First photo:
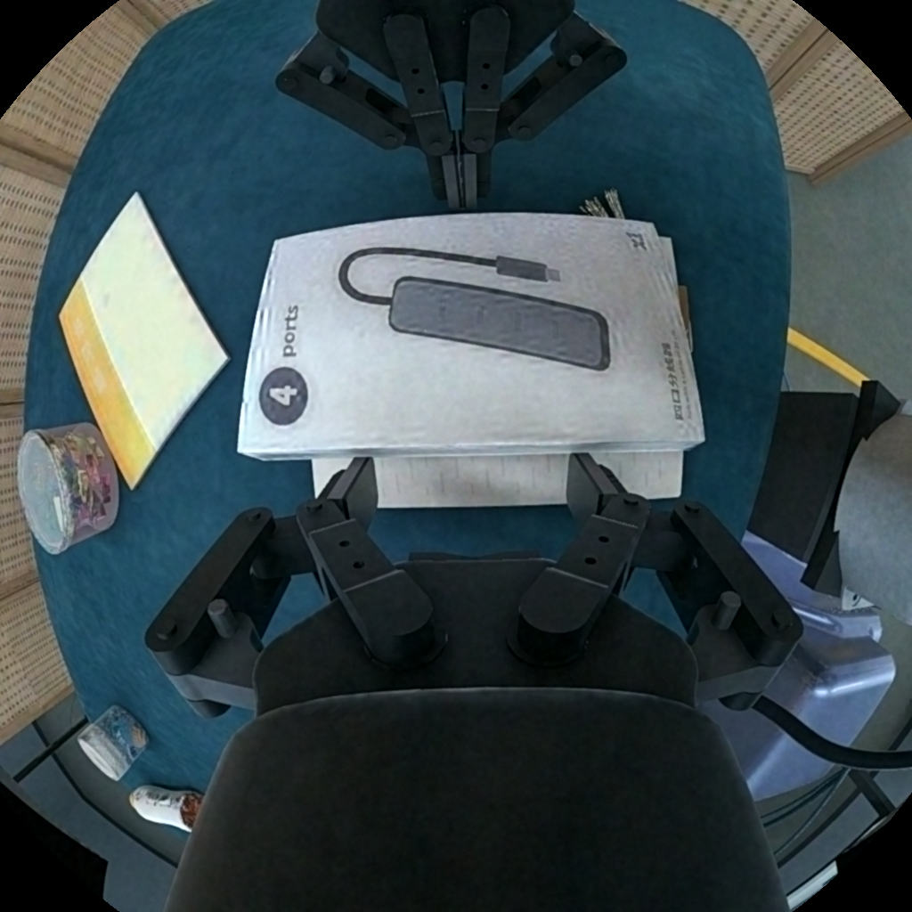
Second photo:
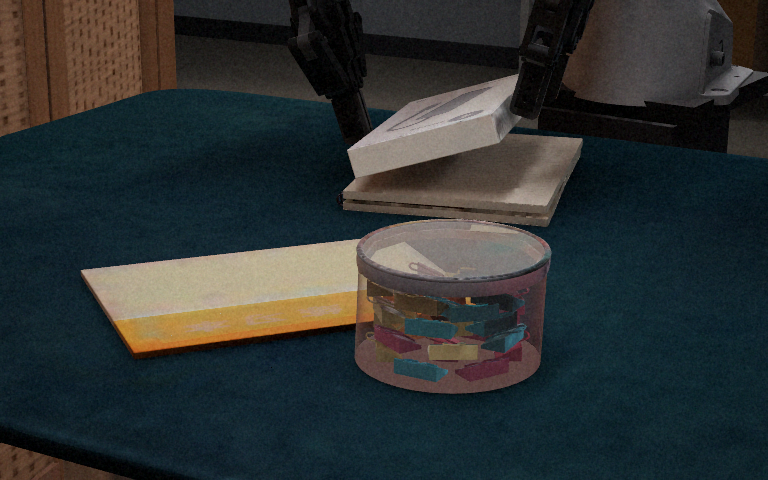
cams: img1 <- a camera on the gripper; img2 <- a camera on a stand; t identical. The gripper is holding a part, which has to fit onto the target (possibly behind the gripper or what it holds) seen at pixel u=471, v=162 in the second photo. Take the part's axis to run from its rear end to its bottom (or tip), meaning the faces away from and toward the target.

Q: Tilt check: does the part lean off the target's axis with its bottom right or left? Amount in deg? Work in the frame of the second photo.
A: 17° right
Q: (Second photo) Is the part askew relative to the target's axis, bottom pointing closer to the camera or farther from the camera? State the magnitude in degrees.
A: 5° closer
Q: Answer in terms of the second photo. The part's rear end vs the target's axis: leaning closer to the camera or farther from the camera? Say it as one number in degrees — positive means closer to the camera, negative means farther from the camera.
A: -5
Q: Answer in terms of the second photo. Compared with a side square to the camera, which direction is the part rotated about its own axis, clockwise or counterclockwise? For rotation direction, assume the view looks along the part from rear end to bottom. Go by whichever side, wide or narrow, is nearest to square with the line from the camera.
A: clockwise
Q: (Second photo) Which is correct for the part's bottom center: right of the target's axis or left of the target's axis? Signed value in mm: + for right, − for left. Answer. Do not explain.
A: -13.4
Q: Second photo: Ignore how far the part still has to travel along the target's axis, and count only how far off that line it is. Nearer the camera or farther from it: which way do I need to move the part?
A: Farther from it.
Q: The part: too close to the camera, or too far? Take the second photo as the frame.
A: Too close
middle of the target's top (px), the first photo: [497, 363]
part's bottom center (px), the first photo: [472, 334]
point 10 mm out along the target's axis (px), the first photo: [497, 361]
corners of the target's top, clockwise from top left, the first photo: [304, 251], [671, 237], [682, 497], [315, 508]
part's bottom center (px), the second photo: [455, 133]
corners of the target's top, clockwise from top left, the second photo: [342, 190], [410, 126], [583, 138], [547, 206]
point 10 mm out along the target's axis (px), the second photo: [471, 150]
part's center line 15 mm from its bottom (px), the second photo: [449, 115]
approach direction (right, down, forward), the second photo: [-0.01, 0.95, 0.30]
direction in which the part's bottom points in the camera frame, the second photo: [0.28, 0.94, 0.20]
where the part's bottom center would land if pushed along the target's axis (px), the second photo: [454, 164]
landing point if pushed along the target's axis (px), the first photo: [473, 342]
